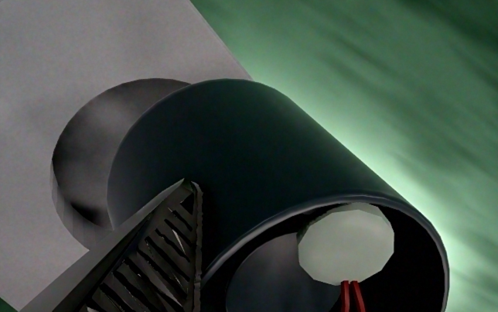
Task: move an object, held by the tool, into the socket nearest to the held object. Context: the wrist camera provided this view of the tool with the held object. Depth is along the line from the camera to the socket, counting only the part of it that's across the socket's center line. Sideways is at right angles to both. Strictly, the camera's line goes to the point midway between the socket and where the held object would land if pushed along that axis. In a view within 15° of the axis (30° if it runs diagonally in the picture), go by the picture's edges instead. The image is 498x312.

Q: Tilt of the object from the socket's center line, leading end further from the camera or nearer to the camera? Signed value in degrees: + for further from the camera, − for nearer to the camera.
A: -9
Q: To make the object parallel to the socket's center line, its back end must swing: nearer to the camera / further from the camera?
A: nearer
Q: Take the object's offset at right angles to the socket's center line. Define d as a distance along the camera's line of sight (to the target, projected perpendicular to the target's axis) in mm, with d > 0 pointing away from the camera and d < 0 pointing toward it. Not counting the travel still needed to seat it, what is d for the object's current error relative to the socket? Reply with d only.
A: -0.8
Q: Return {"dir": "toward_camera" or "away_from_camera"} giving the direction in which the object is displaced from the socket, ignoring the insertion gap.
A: {"dir": "toward_camera"}
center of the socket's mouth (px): (155, 175)
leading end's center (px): (216, 178)
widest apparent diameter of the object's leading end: 217 px
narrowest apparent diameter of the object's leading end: 181 px
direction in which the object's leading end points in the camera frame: [-0.40, -0.38, 0.84]
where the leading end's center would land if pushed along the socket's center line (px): (199, 151)
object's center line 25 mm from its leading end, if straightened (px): (237, 212)
